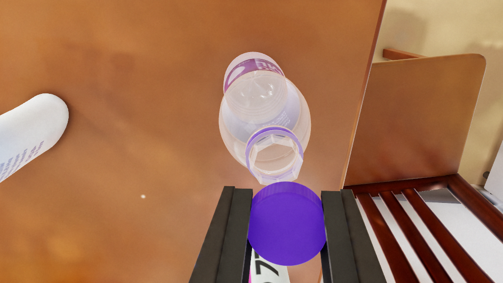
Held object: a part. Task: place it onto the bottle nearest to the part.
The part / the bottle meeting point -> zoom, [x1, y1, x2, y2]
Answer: [200, 80, 360, 240]
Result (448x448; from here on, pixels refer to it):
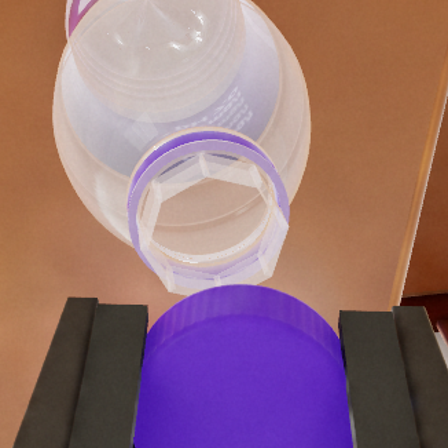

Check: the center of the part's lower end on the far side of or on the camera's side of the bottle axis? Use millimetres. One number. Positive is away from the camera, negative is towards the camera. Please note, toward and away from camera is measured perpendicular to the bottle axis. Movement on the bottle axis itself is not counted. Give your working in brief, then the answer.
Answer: Leading end at (241, 385), bottle at (214, 238)
Gap along the axis ≈ 34.1 mm
Pushed straight on, it lands at (213, 275)
Its miss has a component of 36.2 px away from the camera
Scale that way ≈ 4.8 px/mm
Offset = 36.2 / 4.8 = 7.5 mm
=> 7.5

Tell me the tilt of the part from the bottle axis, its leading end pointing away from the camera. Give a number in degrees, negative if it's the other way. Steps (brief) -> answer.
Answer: If it were straight, the part would be seen about 37° from end-on
It's seen about 27° from end-on
Its rear end leans 37 - 27 = 10° towards the camera, so its leading end points away from the camera
=> 10

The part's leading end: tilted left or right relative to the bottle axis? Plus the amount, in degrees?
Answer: 6° right
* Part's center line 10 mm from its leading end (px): (241, 418)
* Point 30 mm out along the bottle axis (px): (239, 325)
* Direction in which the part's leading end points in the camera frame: [0.10, -0.24, 0.96]
